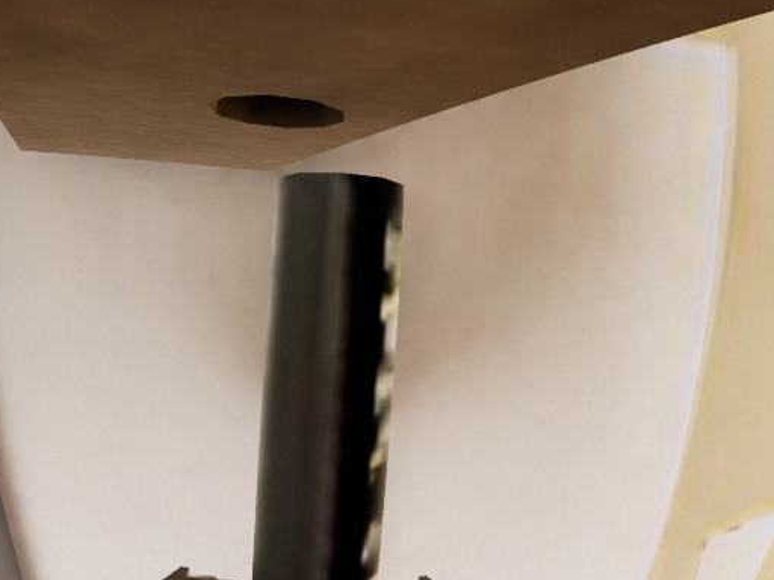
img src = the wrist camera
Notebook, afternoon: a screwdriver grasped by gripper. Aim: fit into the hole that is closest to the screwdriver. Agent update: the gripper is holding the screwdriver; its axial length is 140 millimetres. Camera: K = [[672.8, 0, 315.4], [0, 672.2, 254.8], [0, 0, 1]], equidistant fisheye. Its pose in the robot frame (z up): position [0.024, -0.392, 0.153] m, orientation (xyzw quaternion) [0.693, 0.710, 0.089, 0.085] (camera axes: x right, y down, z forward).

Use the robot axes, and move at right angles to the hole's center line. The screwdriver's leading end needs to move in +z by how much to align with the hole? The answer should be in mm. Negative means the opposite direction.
0

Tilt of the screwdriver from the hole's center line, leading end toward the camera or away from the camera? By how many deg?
1 degree toward

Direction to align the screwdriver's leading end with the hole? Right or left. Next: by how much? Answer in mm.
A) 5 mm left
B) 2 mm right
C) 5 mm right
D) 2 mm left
A

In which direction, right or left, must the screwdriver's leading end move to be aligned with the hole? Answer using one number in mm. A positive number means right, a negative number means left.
-5

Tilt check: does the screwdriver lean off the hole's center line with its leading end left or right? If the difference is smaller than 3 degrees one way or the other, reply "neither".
neither

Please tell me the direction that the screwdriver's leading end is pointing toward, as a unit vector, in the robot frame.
[-0.97, 0.04, -0.23]

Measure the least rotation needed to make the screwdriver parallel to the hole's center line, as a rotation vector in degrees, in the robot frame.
[0, -1, 0]
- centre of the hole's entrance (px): (279, 113)
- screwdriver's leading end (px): (342, 180)
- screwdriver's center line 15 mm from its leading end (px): (330, 381)
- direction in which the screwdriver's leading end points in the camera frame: [0.06, -1.00, -0.02]
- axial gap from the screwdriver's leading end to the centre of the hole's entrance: 5 mm
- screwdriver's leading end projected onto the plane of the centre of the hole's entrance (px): (346, 116)
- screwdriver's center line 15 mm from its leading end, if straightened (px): (329, 382)
